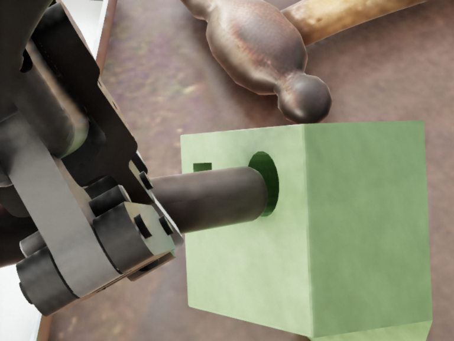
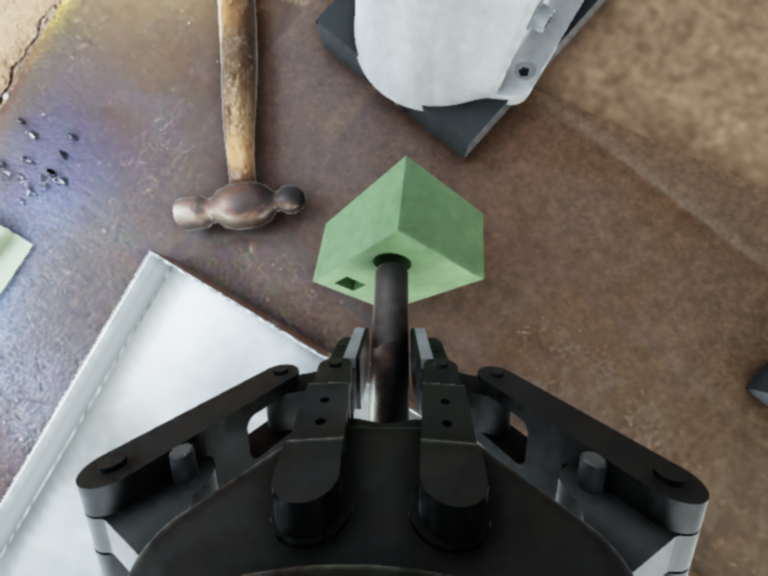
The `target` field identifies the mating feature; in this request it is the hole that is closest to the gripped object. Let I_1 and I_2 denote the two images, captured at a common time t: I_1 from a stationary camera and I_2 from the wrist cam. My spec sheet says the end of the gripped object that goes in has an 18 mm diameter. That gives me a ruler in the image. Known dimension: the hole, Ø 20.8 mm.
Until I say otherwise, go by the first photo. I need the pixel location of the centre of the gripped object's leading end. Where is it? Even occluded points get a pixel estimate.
[255, 192]
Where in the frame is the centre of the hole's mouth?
[262, 184]
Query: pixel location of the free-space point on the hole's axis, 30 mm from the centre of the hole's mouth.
[176, 189]
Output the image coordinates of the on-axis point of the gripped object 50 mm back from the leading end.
[112, 214]
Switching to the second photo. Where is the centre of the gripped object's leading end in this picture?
[391, 268]
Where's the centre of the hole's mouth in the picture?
[392, 263]
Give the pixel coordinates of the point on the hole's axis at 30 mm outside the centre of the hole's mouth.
[386, 315]
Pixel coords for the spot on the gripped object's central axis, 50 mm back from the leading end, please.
[389, 360]
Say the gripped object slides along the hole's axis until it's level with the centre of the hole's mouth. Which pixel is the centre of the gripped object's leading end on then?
[391, 266]
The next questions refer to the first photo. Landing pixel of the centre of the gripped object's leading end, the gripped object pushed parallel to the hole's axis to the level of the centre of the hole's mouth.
[257, 192]
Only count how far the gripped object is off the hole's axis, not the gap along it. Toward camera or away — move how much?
3 mm toward the camera.
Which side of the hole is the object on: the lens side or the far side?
the far side
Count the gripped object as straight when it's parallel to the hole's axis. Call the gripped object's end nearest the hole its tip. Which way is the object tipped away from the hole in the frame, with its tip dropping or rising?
rising
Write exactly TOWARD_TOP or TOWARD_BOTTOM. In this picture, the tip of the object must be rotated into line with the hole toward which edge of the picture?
TOWARD_BOTTOM
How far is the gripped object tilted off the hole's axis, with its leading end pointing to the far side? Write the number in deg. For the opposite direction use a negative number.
2.1
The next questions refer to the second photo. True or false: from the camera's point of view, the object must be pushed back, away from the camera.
False
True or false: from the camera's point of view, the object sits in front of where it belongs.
False
